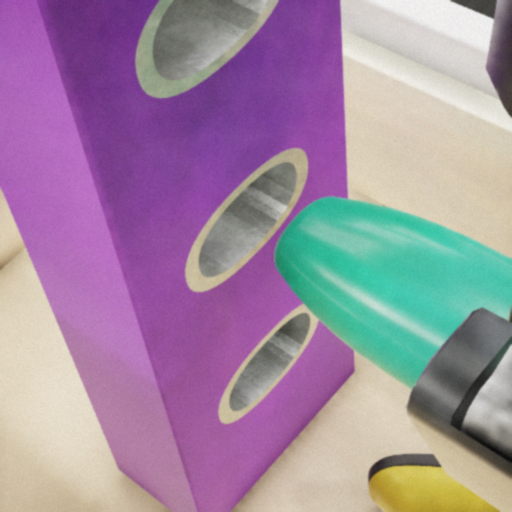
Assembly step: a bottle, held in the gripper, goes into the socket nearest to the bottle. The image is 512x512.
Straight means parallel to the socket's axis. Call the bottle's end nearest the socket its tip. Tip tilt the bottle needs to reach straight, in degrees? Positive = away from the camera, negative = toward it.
+3°
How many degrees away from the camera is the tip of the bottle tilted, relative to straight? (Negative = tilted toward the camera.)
-3°
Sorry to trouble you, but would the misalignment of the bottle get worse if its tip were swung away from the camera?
No
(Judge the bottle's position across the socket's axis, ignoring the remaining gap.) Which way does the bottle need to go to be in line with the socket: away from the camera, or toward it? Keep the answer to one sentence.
It needs to go away from the camera.
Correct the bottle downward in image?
Yes
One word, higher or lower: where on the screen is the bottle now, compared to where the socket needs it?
higher
